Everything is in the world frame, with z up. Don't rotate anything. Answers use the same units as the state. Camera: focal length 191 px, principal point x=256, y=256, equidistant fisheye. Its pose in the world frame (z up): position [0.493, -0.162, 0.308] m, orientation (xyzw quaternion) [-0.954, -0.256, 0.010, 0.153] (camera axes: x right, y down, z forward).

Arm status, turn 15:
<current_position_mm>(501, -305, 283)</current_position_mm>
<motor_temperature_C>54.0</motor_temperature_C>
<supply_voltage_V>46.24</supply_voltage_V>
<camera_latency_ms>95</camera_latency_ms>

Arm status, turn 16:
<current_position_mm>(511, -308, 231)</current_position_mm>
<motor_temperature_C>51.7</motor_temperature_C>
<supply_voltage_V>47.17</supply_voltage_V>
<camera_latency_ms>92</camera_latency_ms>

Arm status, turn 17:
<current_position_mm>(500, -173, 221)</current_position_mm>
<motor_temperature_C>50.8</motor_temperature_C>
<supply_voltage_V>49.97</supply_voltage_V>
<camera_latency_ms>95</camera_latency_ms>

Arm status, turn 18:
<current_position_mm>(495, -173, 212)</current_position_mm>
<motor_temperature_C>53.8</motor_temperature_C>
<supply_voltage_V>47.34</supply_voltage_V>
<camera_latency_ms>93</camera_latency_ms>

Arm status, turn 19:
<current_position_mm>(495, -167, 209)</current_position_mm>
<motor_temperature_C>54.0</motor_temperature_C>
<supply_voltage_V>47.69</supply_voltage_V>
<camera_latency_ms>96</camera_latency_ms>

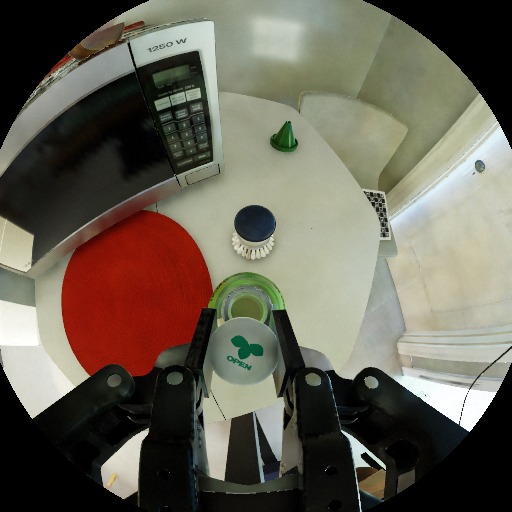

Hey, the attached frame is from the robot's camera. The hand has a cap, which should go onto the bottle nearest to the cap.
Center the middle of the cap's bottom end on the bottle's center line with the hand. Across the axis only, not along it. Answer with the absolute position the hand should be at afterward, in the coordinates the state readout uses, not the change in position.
(488, -150, 209)
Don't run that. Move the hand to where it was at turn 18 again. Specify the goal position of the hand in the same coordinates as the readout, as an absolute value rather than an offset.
(495, -173, 212)
